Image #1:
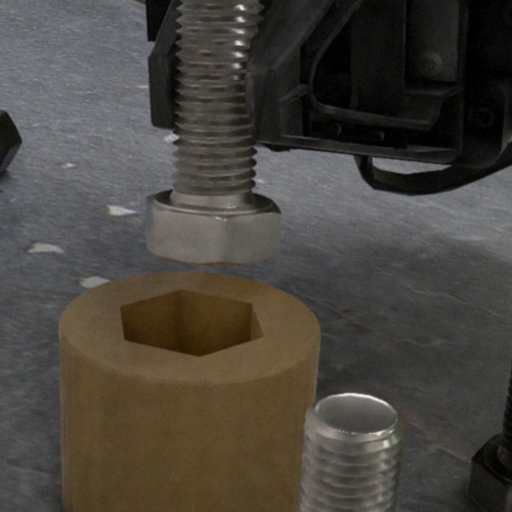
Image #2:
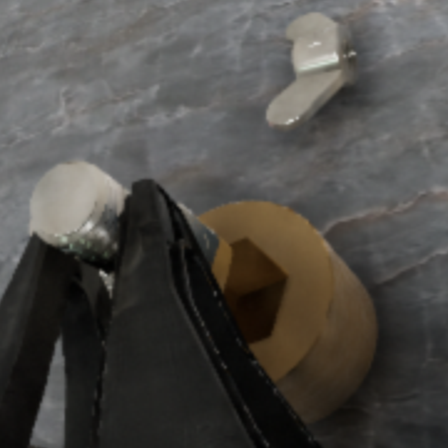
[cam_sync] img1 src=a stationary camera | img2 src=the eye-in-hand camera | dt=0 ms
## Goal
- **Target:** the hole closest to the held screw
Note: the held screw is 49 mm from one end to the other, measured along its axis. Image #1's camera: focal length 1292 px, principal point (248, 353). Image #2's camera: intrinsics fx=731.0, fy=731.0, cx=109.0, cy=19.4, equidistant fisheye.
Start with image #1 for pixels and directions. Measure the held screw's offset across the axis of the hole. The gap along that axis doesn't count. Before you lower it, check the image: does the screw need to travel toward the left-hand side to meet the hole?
Yes
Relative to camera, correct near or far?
Far
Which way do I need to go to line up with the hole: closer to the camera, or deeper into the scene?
Deeper into the scene.
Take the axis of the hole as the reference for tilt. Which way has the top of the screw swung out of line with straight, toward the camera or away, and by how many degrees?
Away from the camera, 8°
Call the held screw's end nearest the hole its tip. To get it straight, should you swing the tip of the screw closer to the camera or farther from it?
farther
